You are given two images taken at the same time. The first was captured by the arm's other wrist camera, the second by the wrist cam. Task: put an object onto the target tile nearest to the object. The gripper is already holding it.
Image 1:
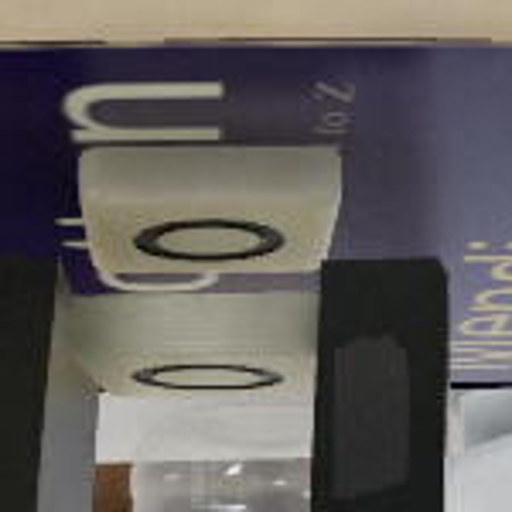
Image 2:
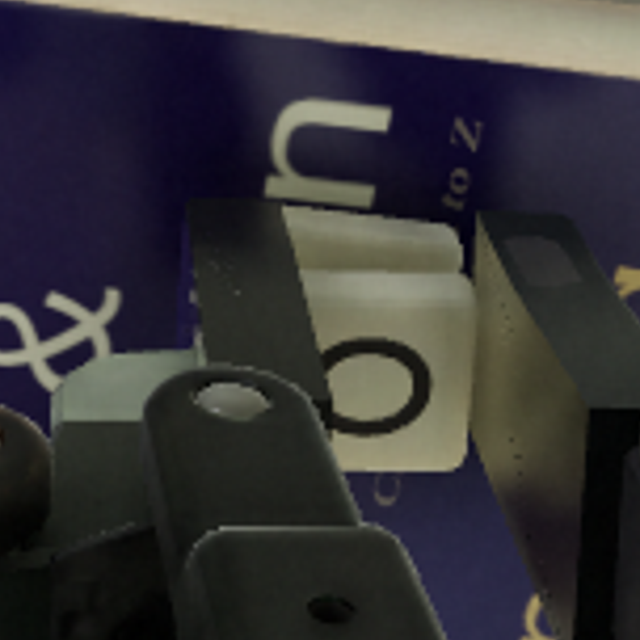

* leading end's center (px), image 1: (209, 321)
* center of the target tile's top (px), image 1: (209, 240)
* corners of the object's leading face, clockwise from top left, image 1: (58, 295), (327, 290), (342, 344), (108, 347)
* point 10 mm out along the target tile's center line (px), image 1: (211, 366)
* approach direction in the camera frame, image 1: [-0.02, -0.97, 0.24]
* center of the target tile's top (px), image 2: (351, 323)
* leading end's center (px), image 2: (362, 359)
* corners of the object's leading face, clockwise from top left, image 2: (262, 269), (473, 271), (457, 445), (254, 444)
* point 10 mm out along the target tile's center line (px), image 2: (369, 382)
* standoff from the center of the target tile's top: 6.5 mm
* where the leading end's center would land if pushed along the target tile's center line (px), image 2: (350, 321)
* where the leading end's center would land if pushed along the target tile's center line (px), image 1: (208, 240)
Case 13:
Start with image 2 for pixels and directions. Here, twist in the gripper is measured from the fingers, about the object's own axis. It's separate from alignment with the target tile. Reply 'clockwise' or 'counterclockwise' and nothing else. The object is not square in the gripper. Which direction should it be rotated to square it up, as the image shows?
clockwise
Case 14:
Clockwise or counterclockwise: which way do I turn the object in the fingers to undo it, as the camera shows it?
clockwise
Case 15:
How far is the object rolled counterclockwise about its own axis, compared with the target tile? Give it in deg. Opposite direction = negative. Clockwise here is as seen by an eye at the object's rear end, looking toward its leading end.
8
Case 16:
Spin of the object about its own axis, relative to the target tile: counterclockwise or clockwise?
counterclockwise
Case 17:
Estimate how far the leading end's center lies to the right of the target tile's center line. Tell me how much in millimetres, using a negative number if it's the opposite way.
0.0
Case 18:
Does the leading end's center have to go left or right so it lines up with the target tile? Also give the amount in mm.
0.0 mm
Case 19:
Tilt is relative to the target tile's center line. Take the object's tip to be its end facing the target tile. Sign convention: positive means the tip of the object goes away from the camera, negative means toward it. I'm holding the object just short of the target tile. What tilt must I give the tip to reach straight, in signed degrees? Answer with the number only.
2
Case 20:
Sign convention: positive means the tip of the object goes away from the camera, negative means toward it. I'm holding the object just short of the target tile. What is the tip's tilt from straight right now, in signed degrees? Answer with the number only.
-2
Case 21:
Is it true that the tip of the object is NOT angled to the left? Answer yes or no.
yes
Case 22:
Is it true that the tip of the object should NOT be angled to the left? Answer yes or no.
no
